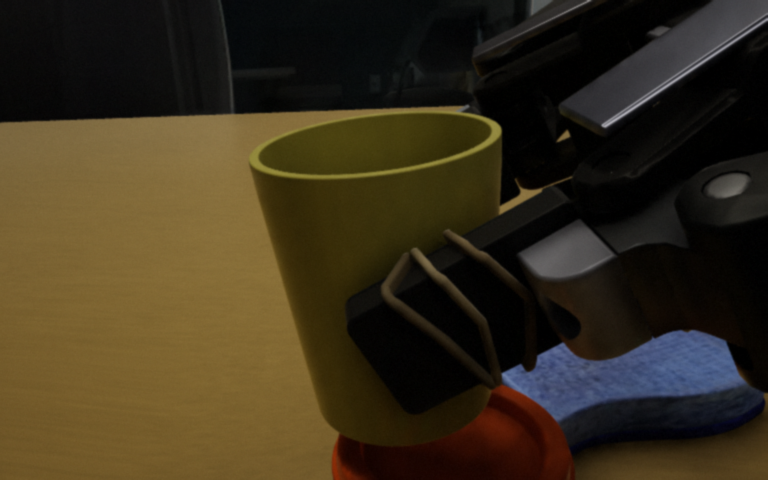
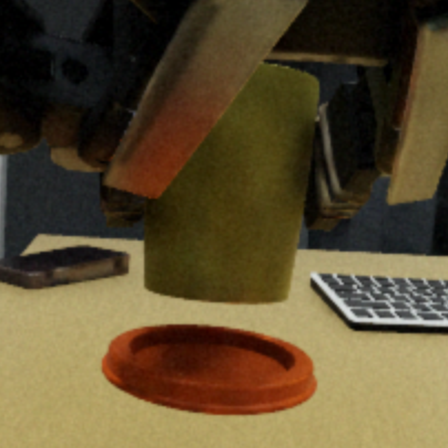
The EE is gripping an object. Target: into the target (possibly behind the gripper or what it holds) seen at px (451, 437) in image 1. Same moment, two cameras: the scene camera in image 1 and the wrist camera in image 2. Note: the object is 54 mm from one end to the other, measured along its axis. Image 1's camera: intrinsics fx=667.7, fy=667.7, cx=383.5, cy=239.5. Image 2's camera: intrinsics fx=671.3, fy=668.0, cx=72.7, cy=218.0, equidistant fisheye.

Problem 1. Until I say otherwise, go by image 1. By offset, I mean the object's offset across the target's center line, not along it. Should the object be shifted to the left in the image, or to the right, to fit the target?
It should be shifted to the right.
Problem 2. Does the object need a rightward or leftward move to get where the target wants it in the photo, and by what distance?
Rightward, 10 mm
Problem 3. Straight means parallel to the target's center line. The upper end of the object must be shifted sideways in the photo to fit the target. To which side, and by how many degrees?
Right, 5°
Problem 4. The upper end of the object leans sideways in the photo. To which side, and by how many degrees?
Left, 5°
